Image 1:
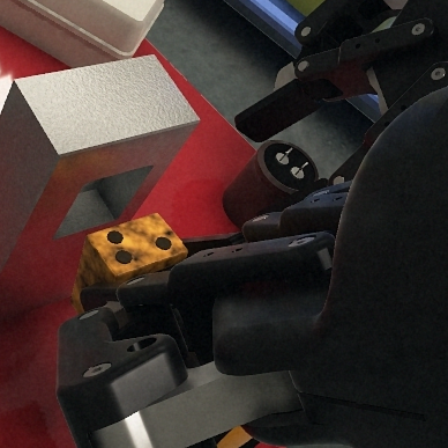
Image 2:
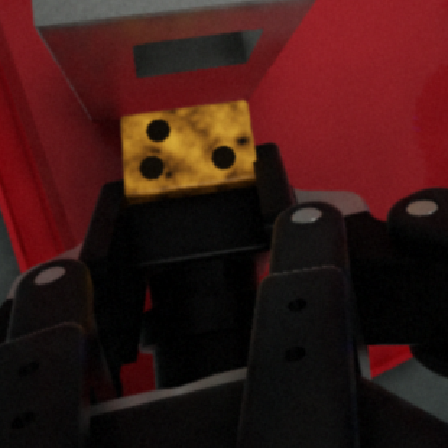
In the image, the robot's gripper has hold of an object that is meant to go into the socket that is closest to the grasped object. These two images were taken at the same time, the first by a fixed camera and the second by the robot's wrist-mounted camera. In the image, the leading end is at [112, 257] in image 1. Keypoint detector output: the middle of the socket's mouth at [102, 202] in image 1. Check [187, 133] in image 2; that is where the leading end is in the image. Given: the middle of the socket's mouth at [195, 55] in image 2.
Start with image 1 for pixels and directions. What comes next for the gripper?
Swing the object's rear end 6 deg left and 13 deg away from the camera, pivoting on its leading end. Roll it 3 deg clockwise, as seen from its rear end. Shift the object 6.5 mm right and 1.9 mm toward the camera. Then slide it straight in.
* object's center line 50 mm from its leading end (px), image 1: [203, 376]
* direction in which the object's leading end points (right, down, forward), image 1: [-0.50, -0.63, 0.59]
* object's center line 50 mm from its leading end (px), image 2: [213, 359]
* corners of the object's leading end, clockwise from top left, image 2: [119, 114], [247, 97], [244, 148], [136, 163]
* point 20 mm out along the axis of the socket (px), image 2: [208, 138]
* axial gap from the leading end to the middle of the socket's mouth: 17.5 mm
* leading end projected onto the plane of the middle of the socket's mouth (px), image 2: [177, 62]
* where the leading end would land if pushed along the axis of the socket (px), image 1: [87, 214]
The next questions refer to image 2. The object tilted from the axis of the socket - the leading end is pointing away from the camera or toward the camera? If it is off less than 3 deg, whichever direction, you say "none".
away
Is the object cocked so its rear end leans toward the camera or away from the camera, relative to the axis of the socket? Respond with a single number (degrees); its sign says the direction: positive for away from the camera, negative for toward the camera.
-14
